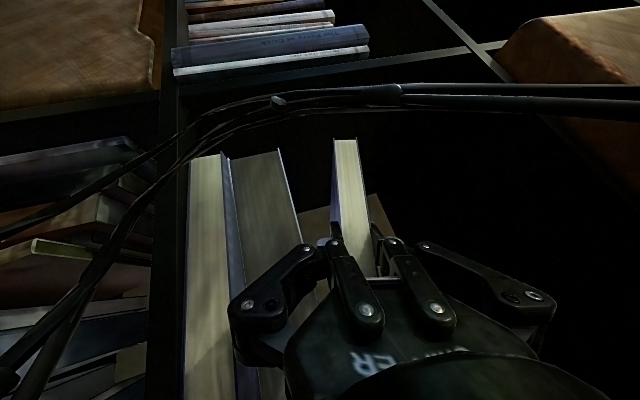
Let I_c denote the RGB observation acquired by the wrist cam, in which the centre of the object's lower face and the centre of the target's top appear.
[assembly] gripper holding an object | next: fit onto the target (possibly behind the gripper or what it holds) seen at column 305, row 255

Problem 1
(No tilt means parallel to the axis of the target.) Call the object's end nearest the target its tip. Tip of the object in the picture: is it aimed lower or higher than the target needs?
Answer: higher

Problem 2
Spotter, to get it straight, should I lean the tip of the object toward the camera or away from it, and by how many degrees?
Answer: Toward the camera, 6°
